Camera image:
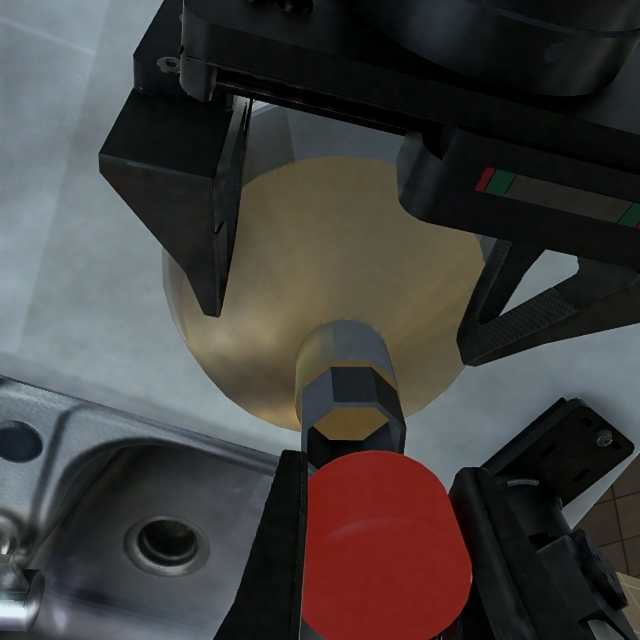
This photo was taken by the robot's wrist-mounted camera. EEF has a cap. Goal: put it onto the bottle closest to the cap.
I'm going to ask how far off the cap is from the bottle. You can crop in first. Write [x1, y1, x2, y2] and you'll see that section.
[250, 290, 600, 640]
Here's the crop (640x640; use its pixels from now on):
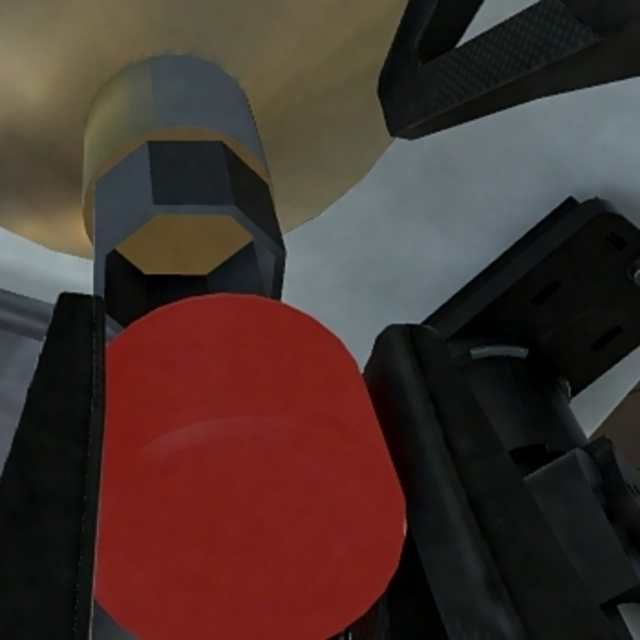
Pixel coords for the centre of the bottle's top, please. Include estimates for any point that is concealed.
[189, 285]
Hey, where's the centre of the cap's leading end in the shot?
[221, 405]
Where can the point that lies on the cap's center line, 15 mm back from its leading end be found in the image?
[236, 509]
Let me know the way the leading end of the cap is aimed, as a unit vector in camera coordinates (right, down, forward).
[-0.02, -0.37, 0.93]
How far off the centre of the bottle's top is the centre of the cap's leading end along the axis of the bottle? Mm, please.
21.4 mm
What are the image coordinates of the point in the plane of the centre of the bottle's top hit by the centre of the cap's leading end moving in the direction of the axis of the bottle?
[202, 284]
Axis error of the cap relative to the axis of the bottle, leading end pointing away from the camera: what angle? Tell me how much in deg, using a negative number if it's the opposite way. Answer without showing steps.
4.2
